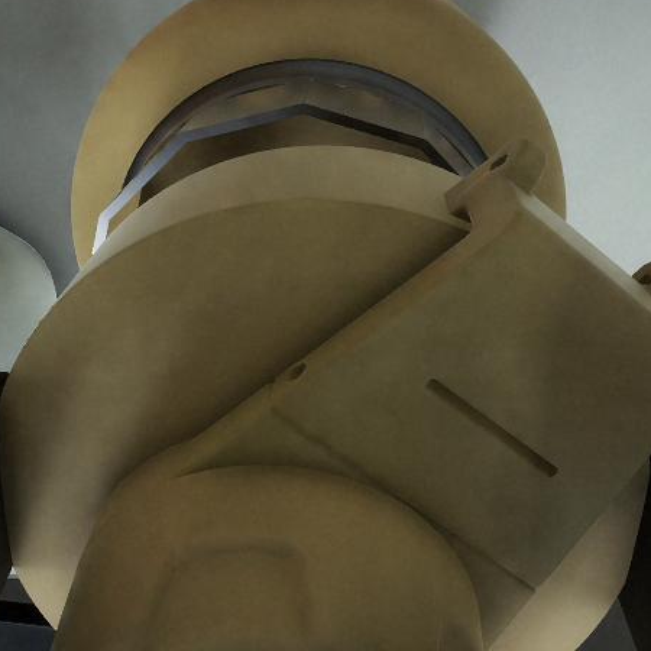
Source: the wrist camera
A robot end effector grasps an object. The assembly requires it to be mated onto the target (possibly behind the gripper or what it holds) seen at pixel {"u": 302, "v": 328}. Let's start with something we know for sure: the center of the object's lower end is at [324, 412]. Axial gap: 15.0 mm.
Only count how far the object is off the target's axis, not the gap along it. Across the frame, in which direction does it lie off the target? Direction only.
right

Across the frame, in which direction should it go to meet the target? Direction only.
left
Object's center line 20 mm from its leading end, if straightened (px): [315, 514]

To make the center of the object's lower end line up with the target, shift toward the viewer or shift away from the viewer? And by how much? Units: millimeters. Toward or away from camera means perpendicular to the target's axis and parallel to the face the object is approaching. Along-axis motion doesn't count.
4.0 mm toward

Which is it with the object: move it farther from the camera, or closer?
Move it closer to the camera, 4.0 mm.

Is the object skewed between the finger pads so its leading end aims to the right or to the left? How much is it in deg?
1 degree right
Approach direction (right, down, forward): [0.04, -0.39, 0.92]
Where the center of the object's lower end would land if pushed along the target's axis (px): [329, 356]

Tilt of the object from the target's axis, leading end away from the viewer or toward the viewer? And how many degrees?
0 degrees

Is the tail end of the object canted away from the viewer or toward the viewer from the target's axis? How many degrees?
0 degrees
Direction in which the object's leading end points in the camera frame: [0.04, -0.39, 0.92]
